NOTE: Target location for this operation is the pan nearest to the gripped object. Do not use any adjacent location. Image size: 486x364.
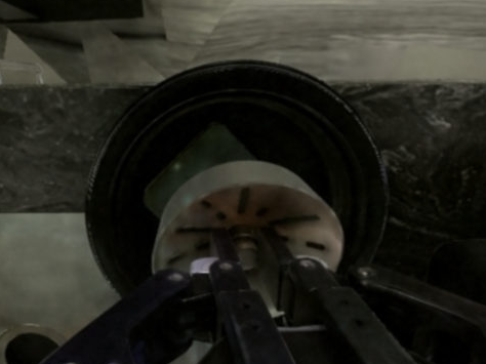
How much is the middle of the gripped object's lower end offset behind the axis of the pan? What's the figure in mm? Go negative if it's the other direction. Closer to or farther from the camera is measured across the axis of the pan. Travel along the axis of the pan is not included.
-9.5
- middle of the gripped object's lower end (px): x=238, y=231
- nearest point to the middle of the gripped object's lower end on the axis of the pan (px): x=241, y=248
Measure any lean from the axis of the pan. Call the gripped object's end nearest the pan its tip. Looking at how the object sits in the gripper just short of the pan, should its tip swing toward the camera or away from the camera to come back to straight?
Its tip should swing 16° away from the camera.
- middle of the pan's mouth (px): x=234, y=226
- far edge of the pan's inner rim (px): x=267, y=328
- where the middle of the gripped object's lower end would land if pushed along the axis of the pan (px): x=231, y=211
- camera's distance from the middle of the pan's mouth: 21.6 cm
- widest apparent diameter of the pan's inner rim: 264 px
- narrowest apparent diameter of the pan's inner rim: 242 px
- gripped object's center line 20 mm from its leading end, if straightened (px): x=243, y=248
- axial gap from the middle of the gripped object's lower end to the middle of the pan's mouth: 30.1 mm
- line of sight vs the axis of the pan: 23 degrees
